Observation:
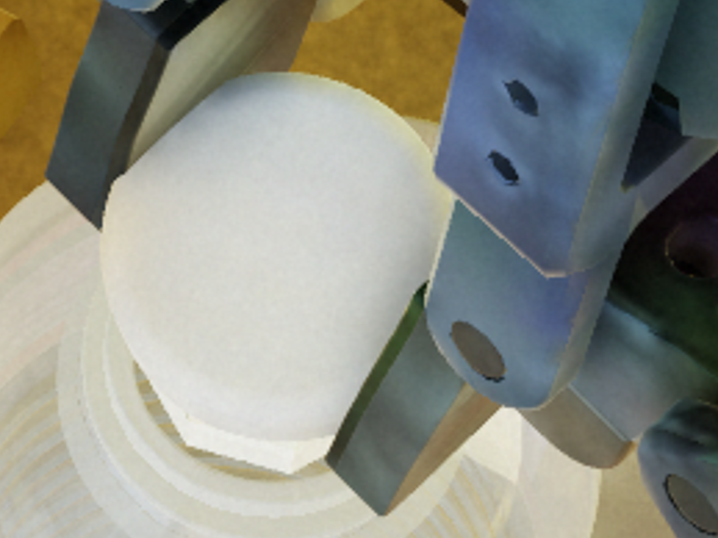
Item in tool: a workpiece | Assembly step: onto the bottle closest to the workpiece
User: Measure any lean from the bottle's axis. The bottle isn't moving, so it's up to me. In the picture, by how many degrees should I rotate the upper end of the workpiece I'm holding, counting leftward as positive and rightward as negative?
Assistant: -5.2°
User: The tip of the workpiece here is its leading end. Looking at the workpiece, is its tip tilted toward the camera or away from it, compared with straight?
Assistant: away
